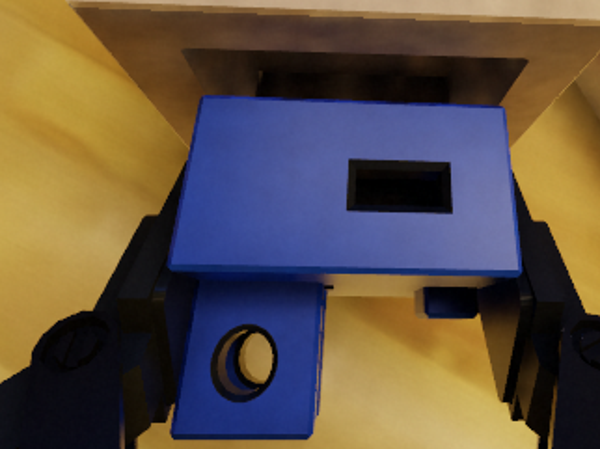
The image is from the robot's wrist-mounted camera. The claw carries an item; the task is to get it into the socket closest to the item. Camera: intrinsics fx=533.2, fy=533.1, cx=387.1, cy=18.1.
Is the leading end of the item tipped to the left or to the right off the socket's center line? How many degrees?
1° right
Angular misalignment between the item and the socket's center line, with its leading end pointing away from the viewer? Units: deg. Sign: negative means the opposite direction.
0
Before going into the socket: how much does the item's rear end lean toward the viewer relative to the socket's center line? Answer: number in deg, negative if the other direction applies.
0
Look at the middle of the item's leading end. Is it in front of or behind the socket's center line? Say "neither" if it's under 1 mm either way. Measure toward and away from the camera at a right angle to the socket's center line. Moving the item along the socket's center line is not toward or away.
Behind
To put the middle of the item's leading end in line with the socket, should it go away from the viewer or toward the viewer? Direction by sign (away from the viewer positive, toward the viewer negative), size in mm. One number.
-9
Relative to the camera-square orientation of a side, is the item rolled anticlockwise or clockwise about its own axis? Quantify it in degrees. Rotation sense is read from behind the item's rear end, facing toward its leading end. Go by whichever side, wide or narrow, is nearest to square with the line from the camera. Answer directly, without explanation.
0°
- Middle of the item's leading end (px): (352, 153)
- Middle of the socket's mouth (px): (354, 125)
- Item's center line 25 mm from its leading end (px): (348, 255)
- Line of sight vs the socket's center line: 71°
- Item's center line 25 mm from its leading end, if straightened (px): (349, 255)
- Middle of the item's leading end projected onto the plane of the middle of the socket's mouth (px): (353, 136)
